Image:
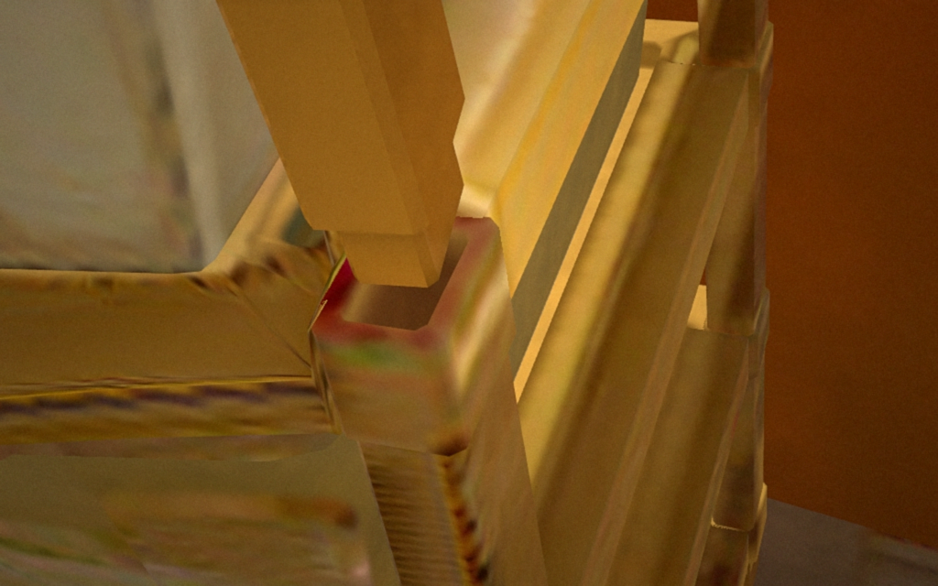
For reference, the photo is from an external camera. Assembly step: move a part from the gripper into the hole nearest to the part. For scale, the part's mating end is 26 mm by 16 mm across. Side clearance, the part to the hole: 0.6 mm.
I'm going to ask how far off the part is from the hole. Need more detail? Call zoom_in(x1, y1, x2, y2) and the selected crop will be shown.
zoom_in(110, 0, 690, 580)
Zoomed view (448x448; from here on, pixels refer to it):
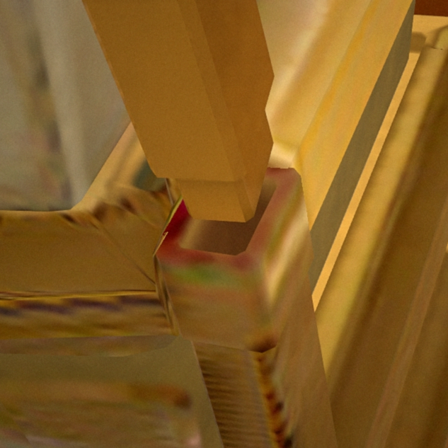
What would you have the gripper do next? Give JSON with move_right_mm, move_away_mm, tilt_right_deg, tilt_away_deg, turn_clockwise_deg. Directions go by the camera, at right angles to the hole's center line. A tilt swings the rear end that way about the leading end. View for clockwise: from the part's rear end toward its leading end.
{"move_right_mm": -2.5, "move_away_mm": -6.5, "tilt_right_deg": 4, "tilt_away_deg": 9, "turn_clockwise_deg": 6}
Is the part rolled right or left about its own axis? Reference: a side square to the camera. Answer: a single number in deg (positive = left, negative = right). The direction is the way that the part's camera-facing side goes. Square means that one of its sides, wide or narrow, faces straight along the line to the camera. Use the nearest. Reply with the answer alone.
27
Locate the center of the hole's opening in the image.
(228,212)
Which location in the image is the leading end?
(231,177)
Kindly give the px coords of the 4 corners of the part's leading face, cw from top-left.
(212,134), (275,137), (252,222), (186,218)
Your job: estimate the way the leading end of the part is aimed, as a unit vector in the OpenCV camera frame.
[0.17, 0.60, 0.78]
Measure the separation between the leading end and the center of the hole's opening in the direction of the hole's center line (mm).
5 mm
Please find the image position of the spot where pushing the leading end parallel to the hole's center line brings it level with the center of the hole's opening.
(235,192)
